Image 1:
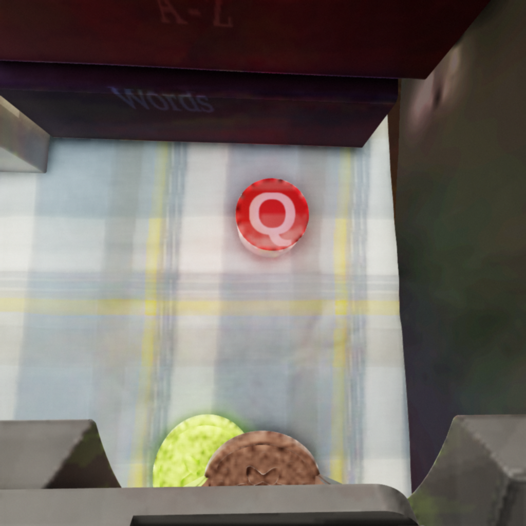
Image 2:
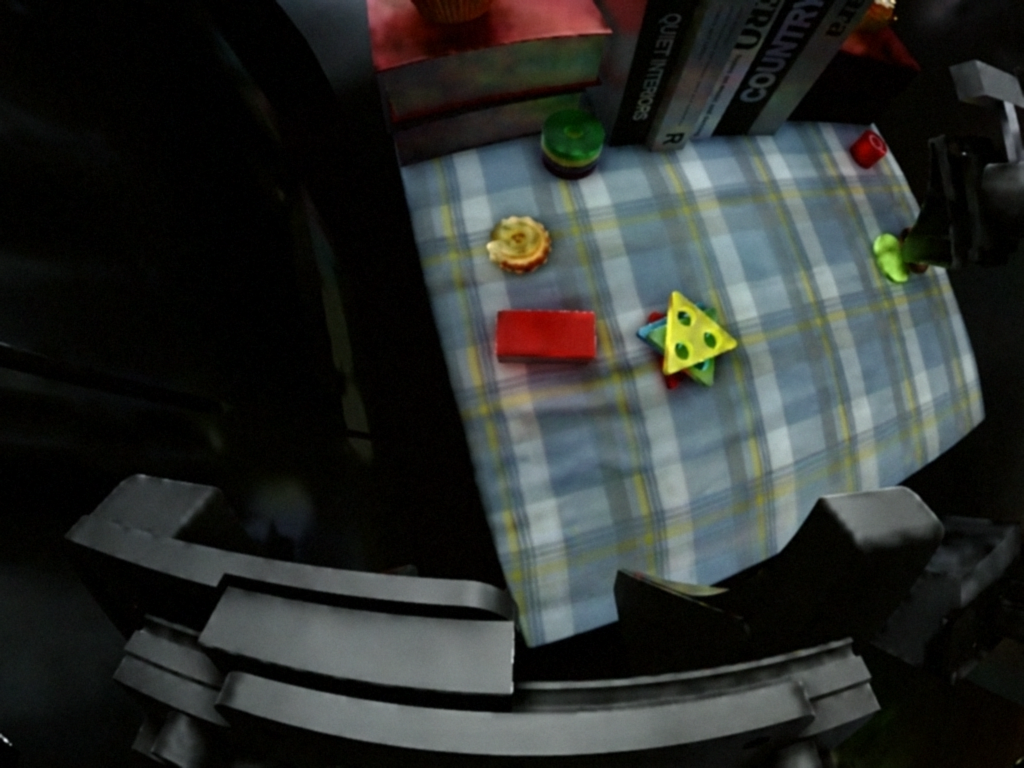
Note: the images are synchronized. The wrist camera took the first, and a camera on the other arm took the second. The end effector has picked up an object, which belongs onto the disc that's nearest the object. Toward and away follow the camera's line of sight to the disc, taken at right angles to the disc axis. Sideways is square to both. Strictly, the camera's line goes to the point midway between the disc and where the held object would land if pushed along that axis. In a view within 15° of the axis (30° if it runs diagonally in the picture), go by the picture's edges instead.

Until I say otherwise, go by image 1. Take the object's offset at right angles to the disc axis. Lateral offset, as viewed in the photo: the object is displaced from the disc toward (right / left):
Right

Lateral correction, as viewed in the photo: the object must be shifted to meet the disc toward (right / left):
Left

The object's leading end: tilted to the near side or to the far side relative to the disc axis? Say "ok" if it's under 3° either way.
Near side

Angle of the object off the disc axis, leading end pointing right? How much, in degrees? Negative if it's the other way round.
-2

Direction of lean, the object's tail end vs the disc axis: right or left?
Right

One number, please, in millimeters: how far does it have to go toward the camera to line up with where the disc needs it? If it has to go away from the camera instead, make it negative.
-3.9 mm

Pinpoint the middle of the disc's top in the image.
[202, 475]

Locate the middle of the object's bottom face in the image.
[261, 479]

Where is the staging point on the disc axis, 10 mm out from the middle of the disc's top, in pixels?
[199, 488]

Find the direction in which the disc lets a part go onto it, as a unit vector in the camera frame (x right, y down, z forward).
[-0.03, 0.09, 1.00]

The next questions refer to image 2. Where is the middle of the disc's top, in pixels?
[894, 257]

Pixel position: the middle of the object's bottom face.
[912, 250]

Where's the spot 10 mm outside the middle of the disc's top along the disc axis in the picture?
[901, 253]

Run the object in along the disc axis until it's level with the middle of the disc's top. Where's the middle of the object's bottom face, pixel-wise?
[908, 253]

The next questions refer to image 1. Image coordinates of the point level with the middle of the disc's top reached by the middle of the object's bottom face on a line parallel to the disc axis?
[261, 470]
